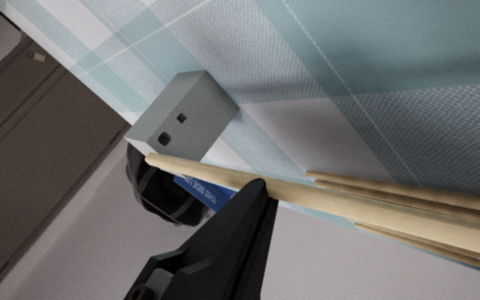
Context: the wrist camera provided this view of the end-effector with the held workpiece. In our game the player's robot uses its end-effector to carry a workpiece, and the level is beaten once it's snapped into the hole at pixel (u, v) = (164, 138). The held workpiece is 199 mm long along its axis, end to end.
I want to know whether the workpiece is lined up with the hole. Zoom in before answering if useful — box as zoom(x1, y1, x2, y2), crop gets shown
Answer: zoom(80, 110, 180, 210)
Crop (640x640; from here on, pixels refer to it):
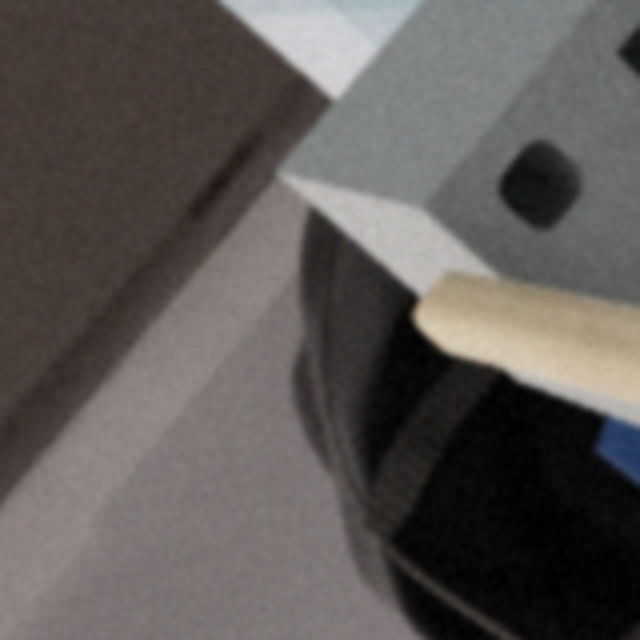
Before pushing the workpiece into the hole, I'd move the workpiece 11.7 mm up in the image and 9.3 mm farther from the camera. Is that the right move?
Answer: Not yet. Tilt the workpiece's back end 2° down in the image, pivoting on its leading end. Then make that move, and slide it straight in.
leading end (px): (452, 311)
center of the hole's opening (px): (541, 185)
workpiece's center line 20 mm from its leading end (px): (553, 335)
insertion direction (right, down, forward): [-0.57, -0.11, 0.81]
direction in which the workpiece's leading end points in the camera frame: [-0.55, -0.07, 0.83]
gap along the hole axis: 11.2 mm
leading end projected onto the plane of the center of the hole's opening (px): (400, 293)
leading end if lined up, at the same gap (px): (598, 197)
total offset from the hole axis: 15.0 mm
